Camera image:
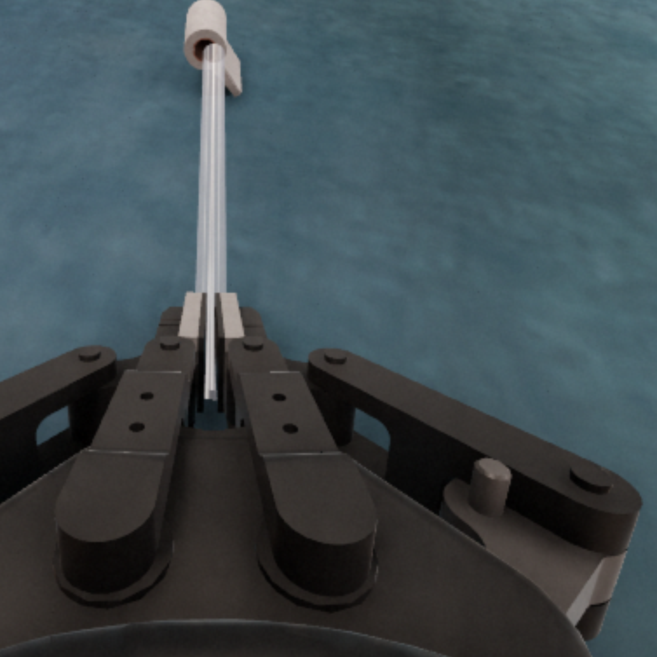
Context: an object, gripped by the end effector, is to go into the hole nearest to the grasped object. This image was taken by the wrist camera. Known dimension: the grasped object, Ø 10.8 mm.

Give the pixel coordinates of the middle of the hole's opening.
(205, 50)
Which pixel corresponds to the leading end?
(213, 53)
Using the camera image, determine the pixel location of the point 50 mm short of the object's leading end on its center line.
(213, 117)
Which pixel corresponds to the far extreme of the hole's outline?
(205, 61)
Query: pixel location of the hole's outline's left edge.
(194, 50)
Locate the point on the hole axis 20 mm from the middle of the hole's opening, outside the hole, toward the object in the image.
(204, 70)
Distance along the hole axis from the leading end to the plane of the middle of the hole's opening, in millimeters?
2.3 mm
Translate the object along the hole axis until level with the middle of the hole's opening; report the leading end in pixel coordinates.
(213, 51)
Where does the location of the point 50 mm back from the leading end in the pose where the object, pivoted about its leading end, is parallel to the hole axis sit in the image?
(213, 108)
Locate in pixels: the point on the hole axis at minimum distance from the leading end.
(205, 52)
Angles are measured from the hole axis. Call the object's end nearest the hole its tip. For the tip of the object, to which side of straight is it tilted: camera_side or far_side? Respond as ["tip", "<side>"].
["tip", "camera_side"]
